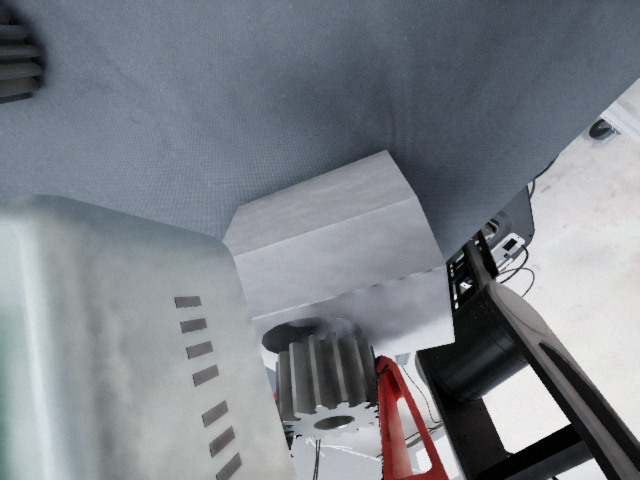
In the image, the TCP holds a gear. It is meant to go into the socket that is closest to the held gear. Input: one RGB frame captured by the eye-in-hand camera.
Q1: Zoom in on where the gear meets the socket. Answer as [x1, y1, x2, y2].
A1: [220, 270, 410, 460]
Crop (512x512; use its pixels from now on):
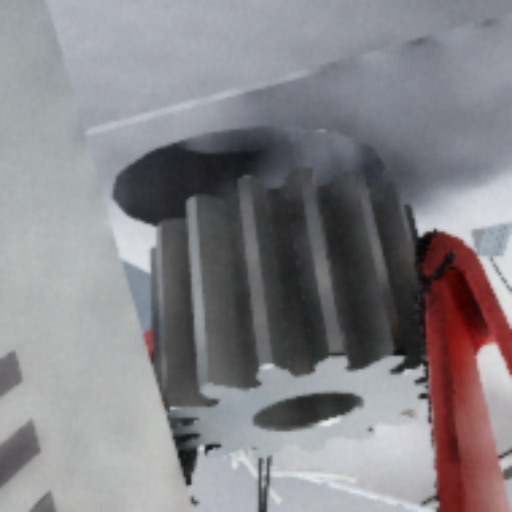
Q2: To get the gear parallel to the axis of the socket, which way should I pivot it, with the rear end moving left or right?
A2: left
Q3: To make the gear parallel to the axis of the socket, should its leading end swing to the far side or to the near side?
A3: near side
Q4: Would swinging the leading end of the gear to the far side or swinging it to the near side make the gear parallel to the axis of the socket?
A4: near side
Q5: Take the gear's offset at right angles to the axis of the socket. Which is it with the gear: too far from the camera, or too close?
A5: Too far from the camera, 6 mm.
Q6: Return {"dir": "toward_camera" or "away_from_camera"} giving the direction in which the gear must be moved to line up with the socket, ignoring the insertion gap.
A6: {"dir": "toward_camera"}
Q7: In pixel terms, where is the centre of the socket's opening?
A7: x=249, y=186
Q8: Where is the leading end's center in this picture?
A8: x=282, y=235
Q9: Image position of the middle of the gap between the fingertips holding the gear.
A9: x=311, y=332
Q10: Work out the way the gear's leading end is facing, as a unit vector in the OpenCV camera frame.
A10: [-0.13, -0.69, 0.71]
